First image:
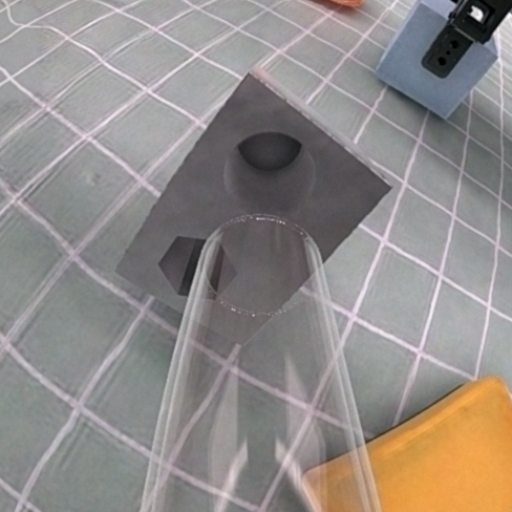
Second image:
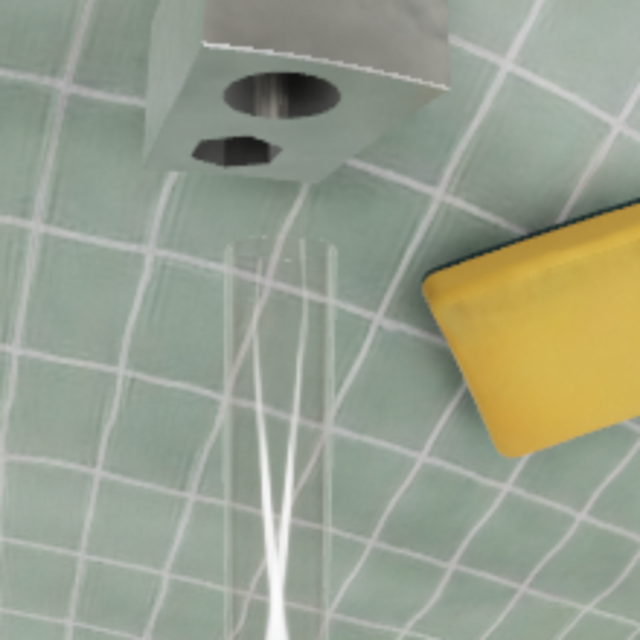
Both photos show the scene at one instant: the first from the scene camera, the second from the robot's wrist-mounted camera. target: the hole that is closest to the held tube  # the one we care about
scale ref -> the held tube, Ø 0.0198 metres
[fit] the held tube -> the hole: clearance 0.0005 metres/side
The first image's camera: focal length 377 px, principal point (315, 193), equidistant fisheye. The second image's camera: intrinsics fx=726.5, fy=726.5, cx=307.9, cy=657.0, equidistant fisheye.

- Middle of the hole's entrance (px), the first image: (269, 177)
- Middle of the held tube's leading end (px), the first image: (260, 268)
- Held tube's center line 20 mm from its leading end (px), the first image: (259, 360)
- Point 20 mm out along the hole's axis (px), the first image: (270, 214)
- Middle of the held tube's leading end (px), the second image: (280, 247)
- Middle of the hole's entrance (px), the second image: (281, 96)
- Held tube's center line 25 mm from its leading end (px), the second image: (278, 380)
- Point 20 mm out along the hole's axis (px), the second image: (279, 194)
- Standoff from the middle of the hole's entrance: 28 mm
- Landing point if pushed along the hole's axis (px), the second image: (283, 110)
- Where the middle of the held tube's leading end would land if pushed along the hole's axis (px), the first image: (262, 201)
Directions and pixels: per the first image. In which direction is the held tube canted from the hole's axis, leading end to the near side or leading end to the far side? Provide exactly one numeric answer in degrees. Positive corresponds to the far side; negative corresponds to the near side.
-1
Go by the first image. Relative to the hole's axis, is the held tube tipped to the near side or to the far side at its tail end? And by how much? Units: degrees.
1 deg to the far side
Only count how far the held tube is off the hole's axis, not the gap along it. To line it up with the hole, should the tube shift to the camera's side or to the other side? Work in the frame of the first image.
the camera's side
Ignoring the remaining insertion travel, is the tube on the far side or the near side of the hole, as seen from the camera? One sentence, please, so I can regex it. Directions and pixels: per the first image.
It is on the far side.
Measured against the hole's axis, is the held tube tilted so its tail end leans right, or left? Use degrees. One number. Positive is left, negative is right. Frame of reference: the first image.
0
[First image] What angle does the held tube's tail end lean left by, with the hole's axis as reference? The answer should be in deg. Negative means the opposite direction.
0
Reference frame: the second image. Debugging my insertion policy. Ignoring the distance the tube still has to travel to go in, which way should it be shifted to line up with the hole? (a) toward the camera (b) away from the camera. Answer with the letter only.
a
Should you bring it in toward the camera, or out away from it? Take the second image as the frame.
In toward the camera
